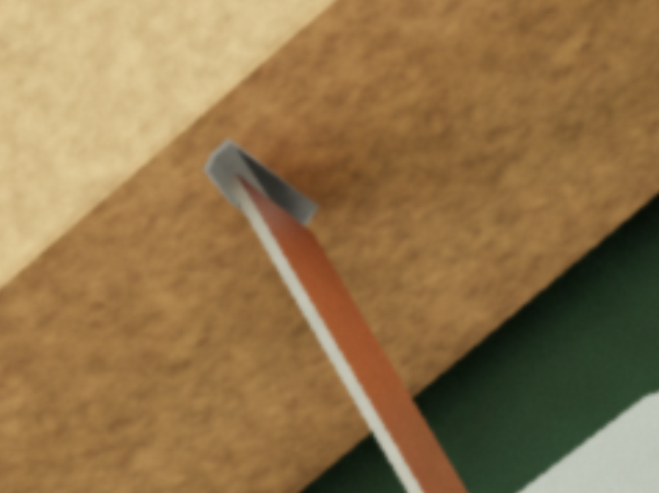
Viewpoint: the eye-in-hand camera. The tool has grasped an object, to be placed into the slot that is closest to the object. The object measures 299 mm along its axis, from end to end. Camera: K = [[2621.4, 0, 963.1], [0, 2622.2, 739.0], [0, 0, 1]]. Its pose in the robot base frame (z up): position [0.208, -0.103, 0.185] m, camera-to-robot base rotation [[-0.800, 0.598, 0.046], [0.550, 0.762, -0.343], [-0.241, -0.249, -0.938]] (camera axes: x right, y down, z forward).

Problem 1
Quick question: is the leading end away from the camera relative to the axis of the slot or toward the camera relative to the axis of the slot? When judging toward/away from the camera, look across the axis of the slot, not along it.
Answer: Away
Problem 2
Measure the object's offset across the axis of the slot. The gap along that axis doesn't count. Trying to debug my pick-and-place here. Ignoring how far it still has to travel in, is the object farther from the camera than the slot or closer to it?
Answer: Farther
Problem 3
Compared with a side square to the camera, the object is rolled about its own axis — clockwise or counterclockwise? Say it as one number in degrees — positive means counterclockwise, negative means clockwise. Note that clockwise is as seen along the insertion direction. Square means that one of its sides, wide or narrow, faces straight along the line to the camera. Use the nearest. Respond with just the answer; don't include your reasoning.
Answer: +16
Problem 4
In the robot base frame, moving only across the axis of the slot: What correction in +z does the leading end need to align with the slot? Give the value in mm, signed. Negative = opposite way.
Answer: +0.7
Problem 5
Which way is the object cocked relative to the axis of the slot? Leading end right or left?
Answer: Right
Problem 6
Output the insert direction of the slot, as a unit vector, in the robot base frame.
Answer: [0.00, -1.00, 0.00]
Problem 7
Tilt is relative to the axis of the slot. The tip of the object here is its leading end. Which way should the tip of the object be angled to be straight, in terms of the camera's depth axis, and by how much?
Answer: Toward the camera, 2°
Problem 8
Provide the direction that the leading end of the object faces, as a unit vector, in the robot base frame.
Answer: [-0.05, -1.00, -0.05]
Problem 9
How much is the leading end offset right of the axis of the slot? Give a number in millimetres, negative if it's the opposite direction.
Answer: +0.2
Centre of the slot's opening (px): (258, 192)
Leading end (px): (269, 205)
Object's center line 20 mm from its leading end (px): (380, 405)
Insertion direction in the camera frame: [-0.55, -0.76, 0.34]
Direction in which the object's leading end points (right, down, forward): [-0.49, -0.78, 0.38]
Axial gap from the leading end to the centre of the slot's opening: 1.0 mm
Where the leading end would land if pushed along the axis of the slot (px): (263, 196)
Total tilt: 4°
